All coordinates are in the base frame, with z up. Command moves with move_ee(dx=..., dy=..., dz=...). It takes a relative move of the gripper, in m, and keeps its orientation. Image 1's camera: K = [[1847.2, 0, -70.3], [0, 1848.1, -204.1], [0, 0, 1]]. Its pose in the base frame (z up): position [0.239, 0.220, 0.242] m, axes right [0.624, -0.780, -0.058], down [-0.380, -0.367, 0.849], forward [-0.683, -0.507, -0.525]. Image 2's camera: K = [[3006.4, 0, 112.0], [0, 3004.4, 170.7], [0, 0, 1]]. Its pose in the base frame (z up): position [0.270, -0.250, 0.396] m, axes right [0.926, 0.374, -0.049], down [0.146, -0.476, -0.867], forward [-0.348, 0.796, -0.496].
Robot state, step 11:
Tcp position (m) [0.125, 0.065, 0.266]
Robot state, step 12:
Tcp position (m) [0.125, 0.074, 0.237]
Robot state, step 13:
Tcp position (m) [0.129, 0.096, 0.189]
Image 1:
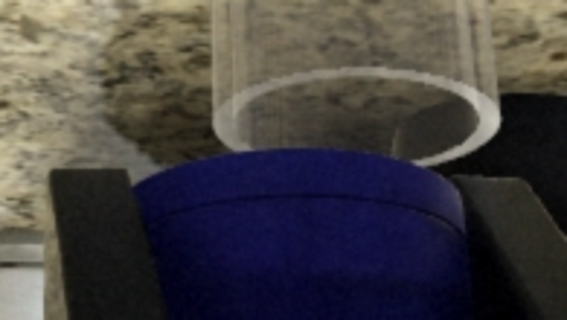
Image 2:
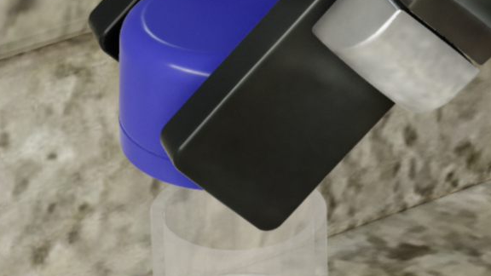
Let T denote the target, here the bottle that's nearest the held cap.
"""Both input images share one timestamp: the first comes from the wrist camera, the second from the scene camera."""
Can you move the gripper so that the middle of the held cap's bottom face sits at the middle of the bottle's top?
move_ee(dx=0.004, dy=-0.005, dz=-0.008)
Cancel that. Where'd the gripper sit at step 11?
[0.125, 0.065, 0.266]
